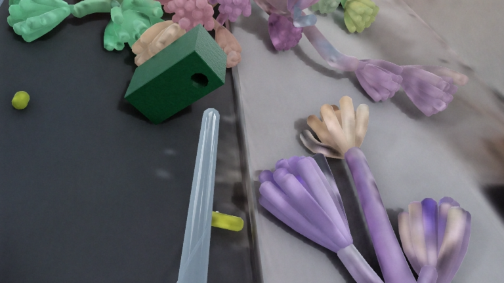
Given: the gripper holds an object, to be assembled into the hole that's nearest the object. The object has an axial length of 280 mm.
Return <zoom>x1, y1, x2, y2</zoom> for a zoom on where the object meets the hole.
<zoom>150, 60, 270, 180</zoom>
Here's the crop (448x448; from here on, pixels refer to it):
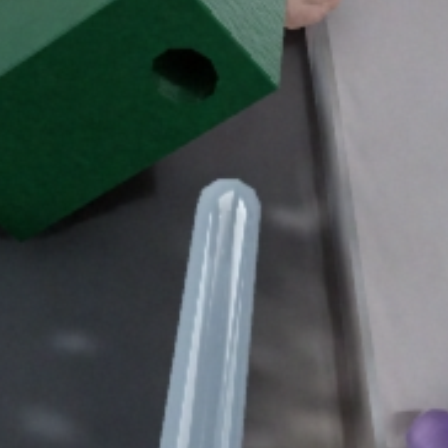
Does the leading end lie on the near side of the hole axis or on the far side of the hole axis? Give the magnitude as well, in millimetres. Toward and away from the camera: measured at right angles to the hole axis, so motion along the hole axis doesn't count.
far side, 1.4 mm
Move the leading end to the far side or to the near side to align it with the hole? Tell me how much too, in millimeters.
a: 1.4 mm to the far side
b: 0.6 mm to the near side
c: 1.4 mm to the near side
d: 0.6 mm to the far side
c
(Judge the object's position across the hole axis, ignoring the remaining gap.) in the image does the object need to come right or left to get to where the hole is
left
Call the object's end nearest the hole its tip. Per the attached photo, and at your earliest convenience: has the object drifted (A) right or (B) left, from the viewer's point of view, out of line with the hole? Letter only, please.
A
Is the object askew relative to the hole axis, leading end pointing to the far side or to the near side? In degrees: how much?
far side, 9 deg
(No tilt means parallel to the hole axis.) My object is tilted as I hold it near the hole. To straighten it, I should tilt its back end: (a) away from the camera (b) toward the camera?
a
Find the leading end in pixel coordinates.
[230, 195]
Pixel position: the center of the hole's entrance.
[184, 76]
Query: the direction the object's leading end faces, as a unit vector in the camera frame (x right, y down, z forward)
[-0.03, -0.56, 0.83]
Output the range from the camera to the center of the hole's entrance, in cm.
17.1 cm
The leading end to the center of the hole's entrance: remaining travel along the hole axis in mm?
19.4 mm
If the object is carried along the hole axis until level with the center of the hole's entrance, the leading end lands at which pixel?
[242, 95]
